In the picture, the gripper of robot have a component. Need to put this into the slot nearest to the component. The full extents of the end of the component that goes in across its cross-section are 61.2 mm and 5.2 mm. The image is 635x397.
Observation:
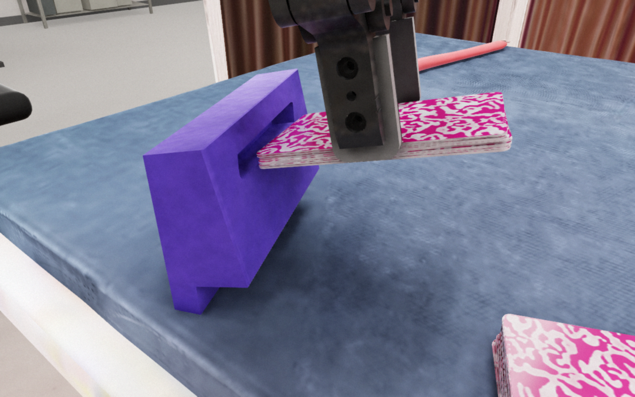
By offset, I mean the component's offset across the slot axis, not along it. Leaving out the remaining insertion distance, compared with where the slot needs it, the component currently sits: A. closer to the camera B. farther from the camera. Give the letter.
B
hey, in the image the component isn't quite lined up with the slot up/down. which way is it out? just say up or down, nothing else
down
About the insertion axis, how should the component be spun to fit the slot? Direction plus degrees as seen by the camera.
CCW 4°
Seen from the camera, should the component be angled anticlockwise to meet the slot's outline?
Yes
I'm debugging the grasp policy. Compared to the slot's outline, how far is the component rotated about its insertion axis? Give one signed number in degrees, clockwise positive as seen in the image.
4°
